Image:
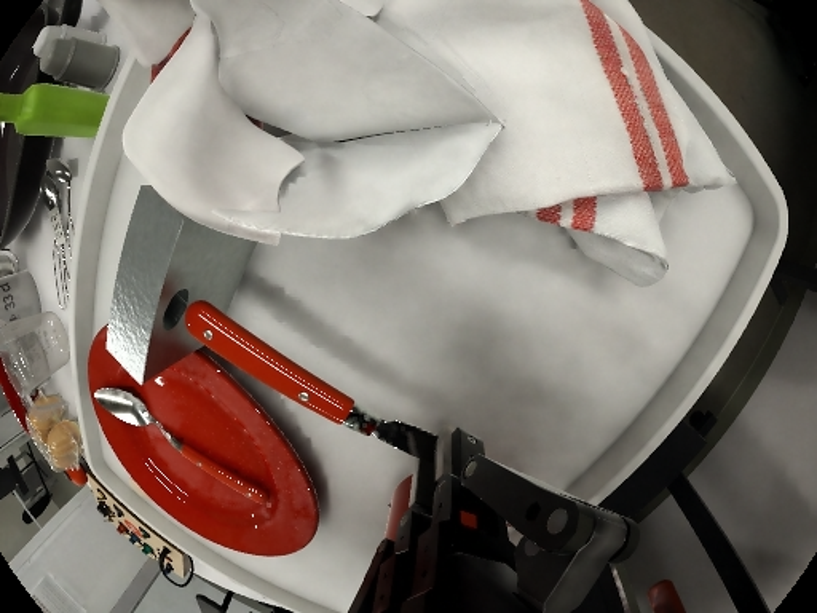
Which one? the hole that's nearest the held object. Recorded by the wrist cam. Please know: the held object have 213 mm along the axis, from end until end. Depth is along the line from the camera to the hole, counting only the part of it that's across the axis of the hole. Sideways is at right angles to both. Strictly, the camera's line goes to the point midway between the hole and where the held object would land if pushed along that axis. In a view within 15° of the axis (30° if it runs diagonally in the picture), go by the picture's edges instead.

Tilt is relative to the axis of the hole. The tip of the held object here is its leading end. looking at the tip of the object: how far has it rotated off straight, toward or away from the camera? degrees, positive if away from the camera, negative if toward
-4°

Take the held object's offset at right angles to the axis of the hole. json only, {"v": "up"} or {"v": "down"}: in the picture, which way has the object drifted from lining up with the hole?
{"v": "up"}

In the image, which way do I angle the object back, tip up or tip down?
Tip up

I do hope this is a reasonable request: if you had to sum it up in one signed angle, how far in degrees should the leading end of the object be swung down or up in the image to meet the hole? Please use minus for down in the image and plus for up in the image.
+3°
